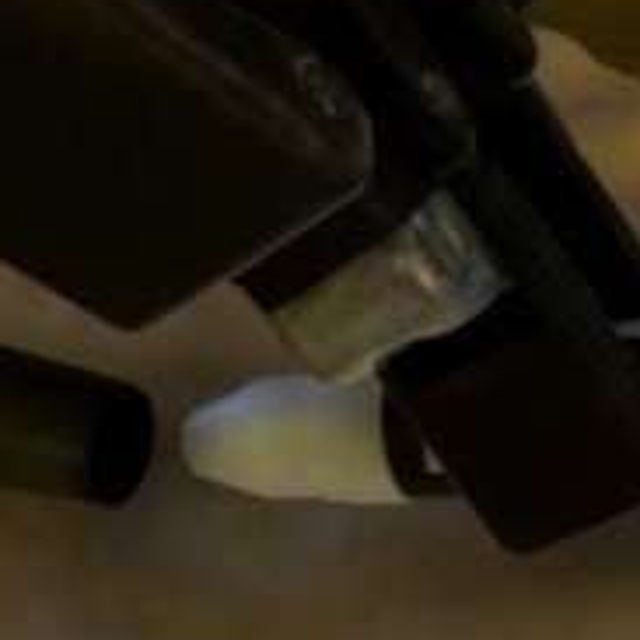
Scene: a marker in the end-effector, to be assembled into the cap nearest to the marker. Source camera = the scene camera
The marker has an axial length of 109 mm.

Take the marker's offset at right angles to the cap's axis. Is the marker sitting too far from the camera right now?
Yes
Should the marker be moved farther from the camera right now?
No
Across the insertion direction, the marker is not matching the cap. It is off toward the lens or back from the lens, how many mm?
Back from the lens, 7.1 mm.
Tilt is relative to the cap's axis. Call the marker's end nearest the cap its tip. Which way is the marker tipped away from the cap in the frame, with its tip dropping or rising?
dropping
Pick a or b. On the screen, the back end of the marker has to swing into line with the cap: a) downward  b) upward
a
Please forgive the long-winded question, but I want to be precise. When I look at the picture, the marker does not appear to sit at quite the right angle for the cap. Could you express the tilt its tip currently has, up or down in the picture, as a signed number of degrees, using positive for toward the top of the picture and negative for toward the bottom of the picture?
-12.4°
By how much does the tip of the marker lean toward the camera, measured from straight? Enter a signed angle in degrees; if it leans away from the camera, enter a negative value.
-7.7°
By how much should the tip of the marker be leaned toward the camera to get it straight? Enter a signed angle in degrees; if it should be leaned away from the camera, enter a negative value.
7.7°
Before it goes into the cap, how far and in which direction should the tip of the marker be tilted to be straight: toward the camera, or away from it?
7.7° toward the camera
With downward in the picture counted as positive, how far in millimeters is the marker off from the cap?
-2.6 mm
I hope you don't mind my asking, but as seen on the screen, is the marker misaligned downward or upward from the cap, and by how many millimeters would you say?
Upward, 2.6 mm
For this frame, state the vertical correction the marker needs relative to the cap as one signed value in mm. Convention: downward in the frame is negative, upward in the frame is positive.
-2.6 mm
